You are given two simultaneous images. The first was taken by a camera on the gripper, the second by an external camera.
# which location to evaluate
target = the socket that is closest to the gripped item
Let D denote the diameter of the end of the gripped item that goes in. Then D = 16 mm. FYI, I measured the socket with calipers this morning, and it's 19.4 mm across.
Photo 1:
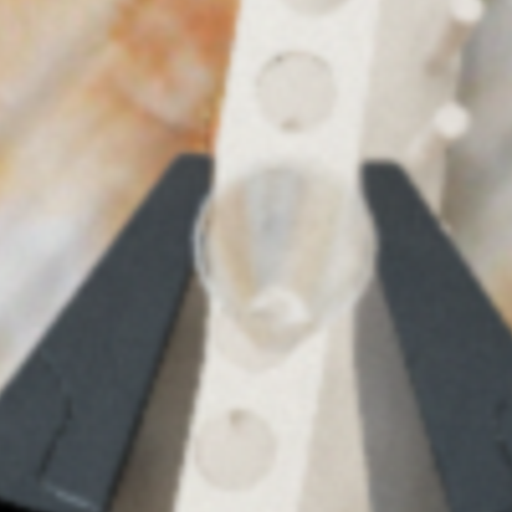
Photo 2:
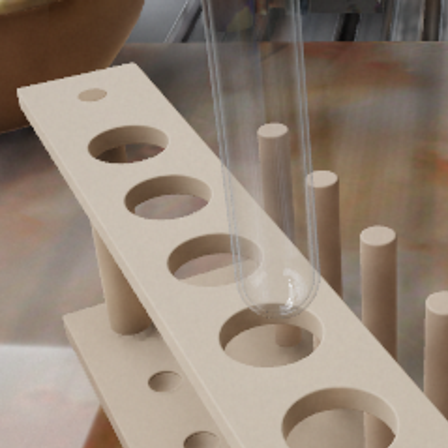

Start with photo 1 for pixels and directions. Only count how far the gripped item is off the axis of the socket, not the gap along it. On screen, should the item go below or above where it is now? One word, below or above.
below
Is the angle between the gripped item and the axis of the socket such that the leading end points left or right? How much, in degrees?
Left, 0.6°
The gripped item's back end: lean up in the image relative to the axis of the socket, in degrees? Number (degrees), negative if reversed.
+3.2
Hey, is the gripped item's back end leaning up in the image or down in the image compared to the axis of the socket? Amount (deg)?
Up, 3.2°
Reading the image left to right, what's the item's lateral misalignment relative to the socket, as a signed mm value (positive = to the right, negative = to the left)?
+4 mm
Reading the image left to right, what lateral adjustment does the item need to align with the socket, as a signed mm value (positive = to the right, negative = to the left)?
-4 mm
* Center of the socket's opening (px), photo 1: (257, 331)
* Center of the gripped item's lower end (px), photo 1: (275, 319)
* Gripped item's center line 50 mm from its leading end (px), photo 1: (277, 309)
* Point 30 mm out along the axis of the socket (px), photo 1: (254, 335)
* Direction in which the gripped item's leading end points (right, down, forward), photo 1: [0.05, 0.22, 0.97]
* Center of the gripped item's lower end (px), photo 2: (281, 311)
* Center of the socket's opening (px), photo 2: (271, 333)
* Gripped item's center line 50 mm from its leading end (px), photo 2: (257, 66)
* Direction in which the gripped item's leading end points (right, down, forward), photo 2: [0.05, 0.85, 0.53]
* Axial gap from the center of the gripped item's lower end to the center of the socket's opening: 1 mm
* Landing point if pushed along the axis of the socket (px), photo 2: (281, 318)
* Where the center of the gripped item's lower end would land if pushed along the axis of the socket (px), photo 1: (275, 319)
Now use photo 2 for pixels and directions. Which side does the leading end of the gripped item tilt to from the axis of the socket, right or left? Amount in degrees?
Right, 1.2°
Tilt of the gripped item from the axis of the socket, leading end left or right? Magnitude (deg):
Right, 1.2°
